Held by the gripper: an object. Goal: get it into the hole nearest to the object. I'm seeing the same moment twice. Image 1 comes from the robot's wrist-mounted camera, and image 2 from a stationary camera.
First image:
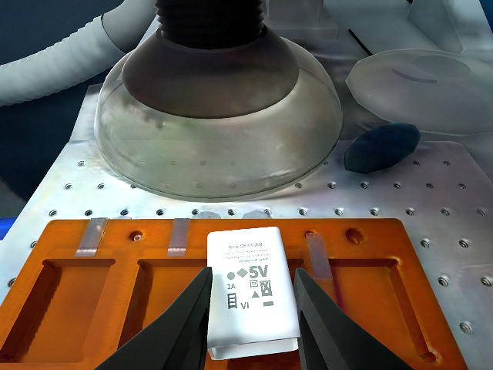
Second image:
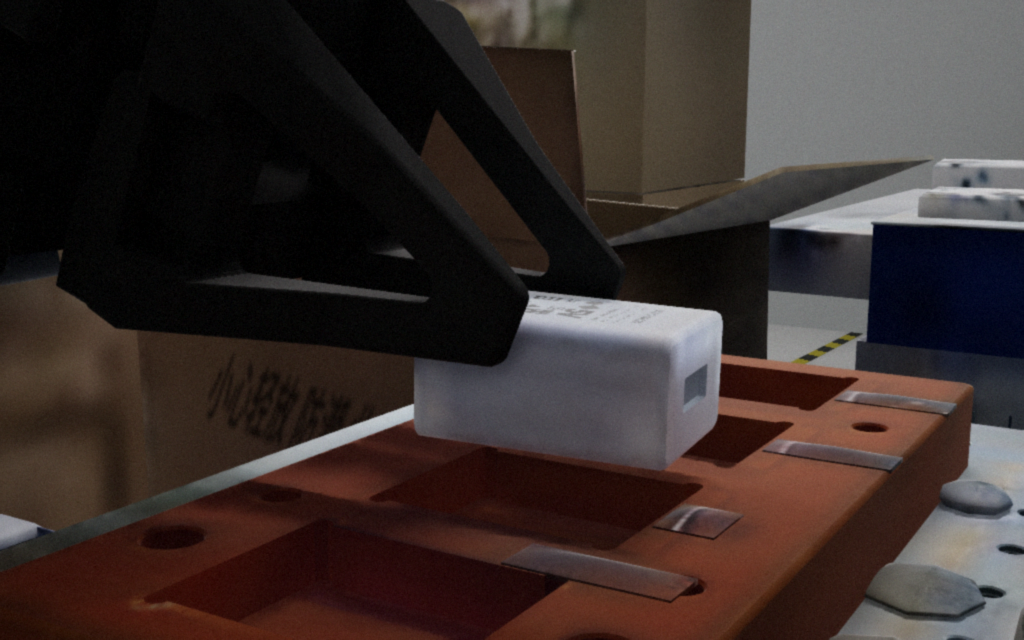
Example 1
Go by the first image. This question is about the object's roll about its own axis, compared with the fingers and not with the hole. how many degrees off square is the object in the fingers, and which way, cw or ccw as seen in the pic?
7.2° ccw
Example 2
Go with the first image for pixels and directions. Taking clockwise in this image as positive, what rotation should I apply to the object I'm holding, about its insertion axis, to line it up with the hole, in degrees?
+6.0°
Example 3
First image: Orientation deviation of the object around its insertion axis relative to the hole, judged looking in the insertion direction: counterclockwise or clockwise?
counterclockwise
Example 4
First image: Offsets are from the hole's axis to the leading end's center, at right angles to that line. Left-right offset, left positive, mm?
10.3 mm
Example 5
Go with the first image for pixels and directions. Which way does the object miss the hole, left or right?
left
